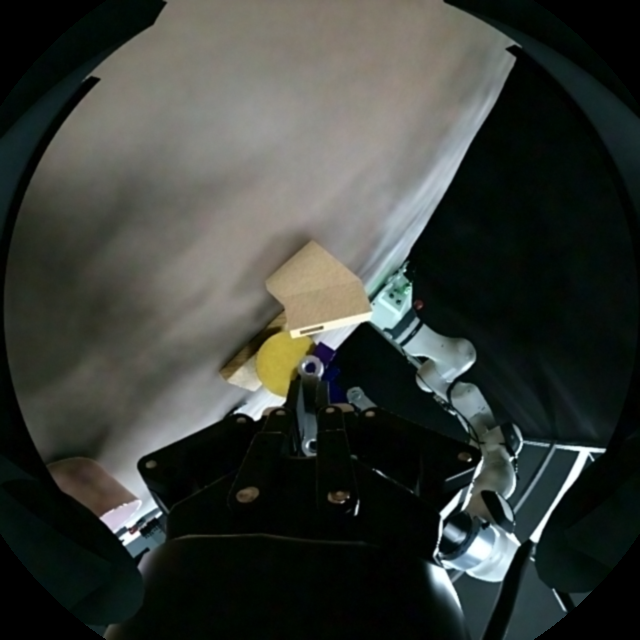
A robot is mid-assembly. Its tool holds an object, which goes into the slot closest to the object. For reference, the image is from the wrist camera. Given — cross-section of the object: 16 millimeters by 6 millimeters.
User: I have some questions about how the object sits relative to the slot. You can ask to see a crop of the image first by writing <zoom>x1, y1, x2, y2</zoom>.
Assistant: <zoom>210, 290, 370, 450</zoom>
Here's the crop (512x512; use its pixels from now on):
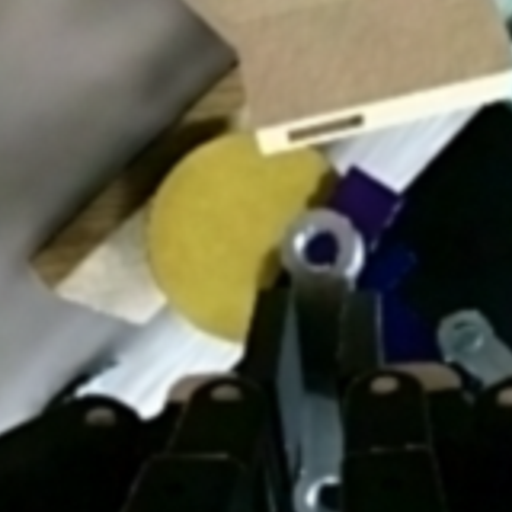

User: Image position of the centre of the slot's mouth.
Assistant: [325, 128]

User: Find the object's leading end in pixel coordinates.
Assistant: [320, 210]

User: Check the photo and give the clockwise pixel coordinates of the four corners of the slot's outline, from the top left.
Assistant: [286, 131], [363, 113], [363, 126], [289, 143]

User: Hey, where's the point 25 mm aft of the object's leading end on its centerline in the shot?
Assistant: [325, 331]

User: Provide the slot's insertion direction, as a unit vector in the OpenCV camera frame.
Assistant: [-0.24, -0.88, 0.41]

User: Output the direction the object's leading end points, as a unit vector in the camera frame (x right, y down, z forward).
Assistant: [-0.05, -0.96, 0.26]

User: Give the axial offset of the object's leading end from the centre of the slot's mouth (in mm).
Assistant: 20.3

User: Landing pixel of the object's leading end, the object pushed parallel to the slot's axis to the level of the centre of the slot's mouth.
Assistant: [298, 122]

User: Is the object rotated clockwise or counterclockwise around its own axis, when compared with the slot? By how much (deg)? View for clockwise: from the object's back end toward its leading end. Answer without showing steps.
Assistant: 12° counterclockwise

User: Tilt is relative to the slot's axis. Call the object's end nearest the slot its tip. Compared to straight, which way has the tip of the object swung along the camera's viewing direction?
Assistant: Toward the camera

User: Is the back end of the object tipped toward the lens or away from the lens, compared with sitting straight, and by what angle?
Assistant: Away from the lens, 9°

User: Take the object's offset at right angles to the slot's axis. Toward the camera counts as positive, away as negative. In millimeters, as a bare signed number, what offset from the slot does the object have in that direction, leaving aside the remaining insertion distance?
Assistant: 7.0

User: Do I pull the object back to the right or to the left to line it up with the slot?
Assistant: right

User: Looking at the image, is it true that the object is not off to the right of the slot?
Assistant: Yes

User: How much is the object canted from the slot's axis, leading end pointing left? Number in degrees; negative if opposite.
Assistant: -11

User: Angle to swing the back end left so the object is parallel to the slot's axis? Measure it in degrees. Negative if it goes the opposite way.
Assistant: -11
